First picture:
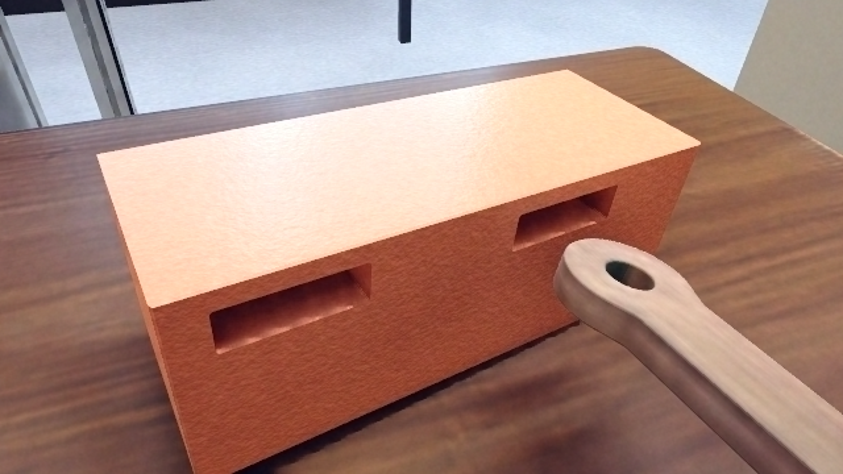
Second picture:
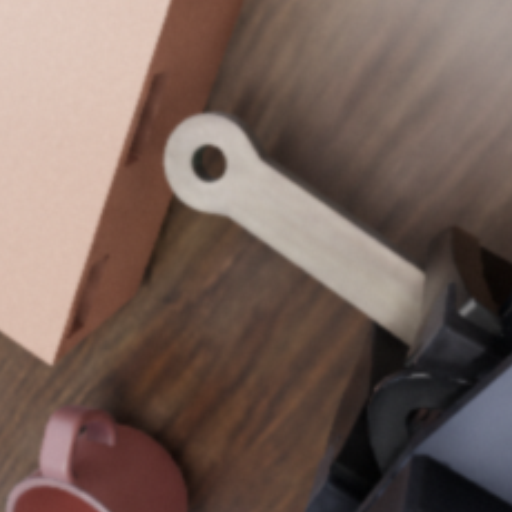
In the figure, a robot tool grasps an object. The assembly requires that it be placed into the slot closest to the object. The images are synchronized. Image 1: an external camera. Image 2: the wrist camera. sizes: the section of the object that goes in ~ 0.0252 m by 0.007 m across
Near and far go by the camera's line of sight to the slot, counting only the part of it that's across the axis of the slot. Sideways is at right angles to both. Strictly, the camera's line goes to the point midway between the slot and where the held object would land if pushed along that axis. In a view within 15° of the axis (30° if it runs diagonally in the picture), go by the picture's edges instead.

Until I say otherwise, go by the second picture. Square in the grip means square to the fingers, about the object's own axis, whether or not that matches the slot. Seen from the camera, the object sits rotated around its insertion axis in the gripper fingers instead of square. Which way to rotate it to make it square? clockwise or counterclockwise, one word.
counterclockwise
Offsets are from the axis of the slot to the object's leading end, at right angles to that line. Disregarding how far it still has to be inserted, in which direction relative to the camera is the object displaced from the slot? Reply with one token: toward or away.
away
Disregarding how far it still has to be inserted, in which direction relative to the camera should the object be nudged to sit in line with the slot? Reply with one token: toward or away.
toward
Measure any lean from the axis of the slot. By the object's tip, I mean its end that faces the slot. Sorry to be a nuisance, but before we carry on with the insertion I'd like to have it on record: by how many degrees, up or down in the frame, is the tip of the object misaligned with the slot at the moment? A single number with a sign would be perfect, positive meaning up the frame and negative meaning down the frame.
+6°
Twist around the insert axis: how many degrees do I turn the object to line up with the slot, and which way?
11°, counterclockwise
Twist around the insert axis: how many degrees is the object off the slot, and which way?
11°, clockwise
